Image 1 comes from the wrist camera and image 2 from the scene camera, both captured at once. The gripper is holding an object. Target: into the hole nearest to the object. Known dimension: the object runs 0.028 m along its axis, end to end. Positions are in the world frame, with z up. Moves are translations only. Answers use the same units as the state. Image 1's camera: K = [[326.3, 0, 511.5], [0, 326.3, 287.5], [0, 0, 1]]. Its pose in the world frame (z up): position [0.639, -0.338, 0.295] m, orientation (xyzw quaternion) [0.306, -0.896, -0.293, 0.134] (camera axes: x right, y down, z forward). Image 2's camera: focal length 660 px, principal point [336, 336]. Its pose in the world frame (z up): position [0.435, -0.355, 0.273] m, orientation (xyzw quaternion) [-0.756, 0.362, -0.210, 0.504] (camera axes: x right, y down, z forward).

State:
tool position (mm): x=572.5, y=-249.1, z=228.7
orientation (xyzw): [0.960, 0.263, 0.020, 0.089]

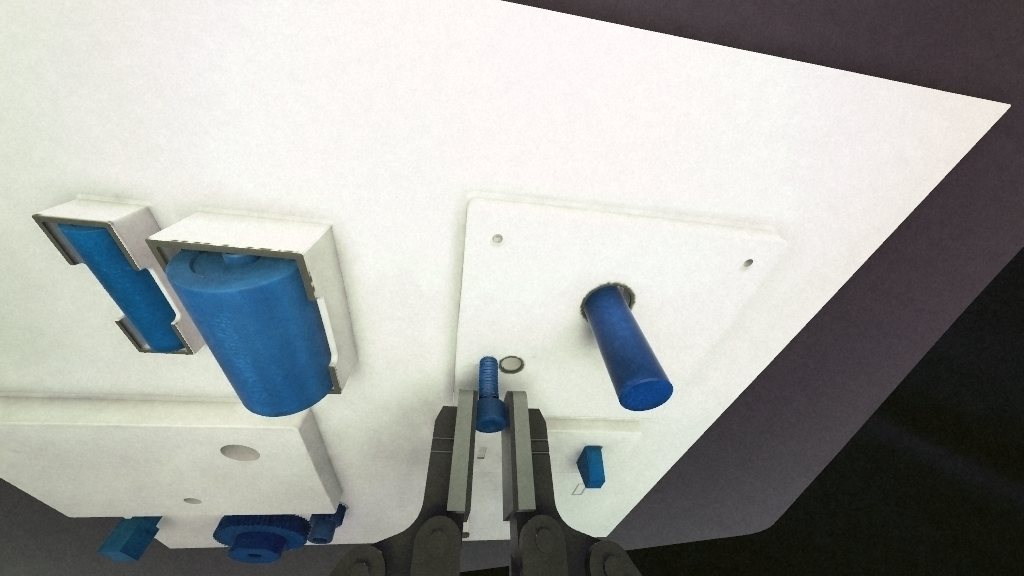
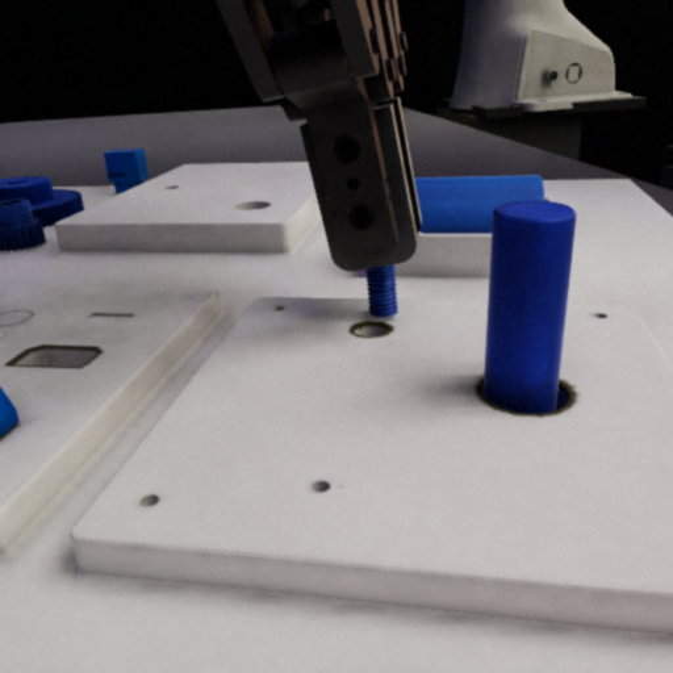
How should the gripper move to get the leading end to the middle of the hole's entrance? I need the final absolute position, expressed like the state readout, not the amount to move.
x=562.7, y=-252.3, z=227.9
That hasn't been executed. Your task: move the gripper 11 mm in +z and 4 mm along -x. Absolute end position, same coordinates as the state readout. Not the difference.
x=568.5, y=-249.1, z=239.7
